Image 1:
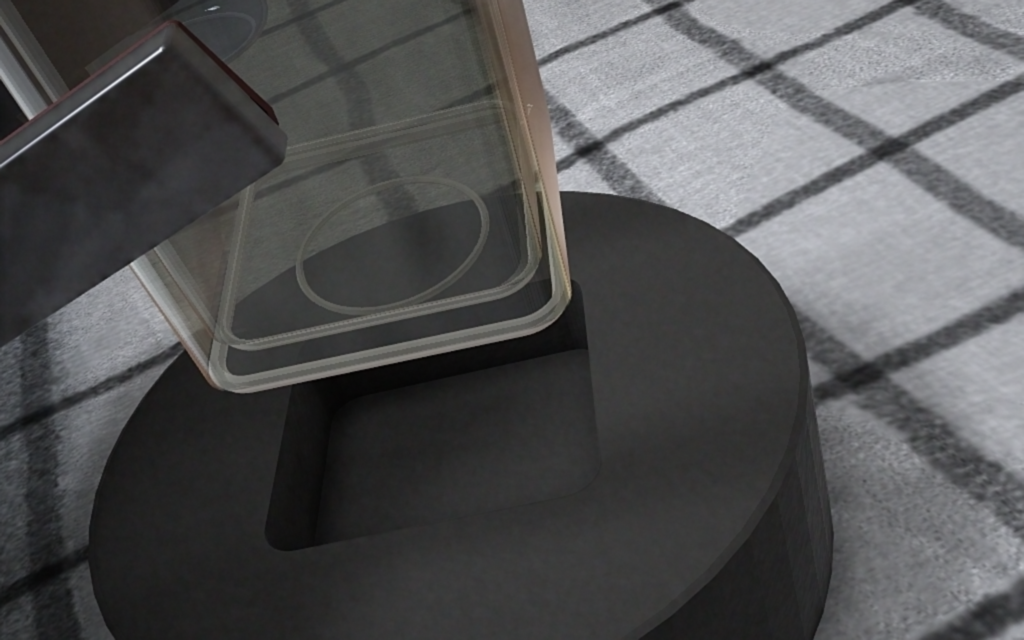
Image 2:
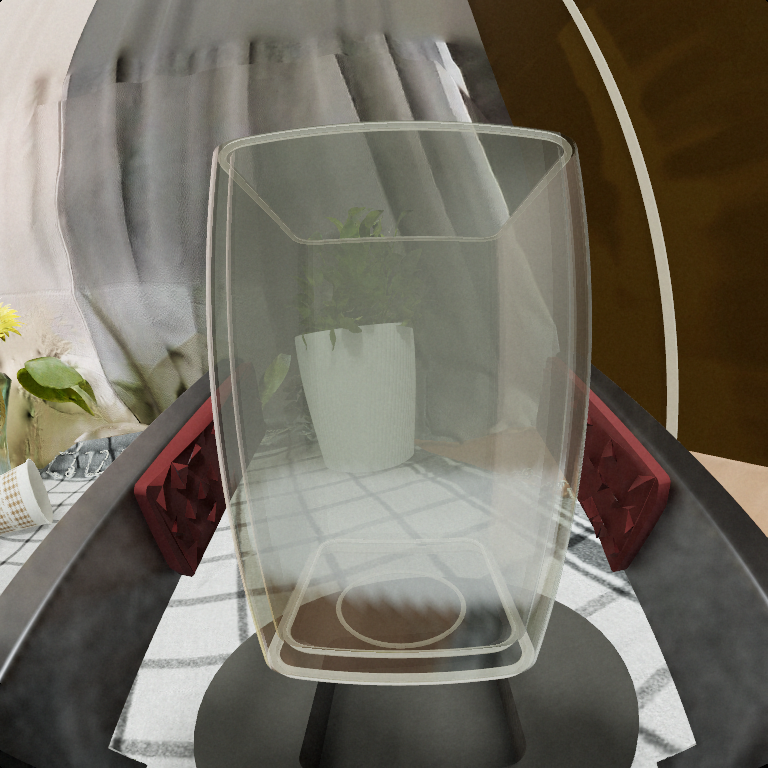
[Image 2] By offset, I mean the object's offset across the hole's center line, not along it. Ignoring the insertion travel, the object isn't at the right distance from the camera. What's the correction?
Bring it closer to the camera.
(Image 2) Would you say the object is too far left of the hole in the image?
No
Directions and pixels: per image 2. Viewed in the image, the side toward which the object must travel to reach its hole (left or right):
Left
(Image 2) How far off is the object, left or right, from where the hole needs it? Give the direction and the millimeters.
0.7 mm right
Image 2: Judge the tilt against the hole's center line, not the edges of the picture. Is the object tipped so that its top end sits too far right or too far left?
right
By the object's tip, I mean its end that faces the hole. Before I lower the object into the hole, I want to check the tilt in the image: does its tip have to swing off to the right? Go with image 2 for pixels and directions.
Yes
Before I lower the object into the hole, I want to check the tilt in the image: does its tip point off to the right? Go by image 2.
No
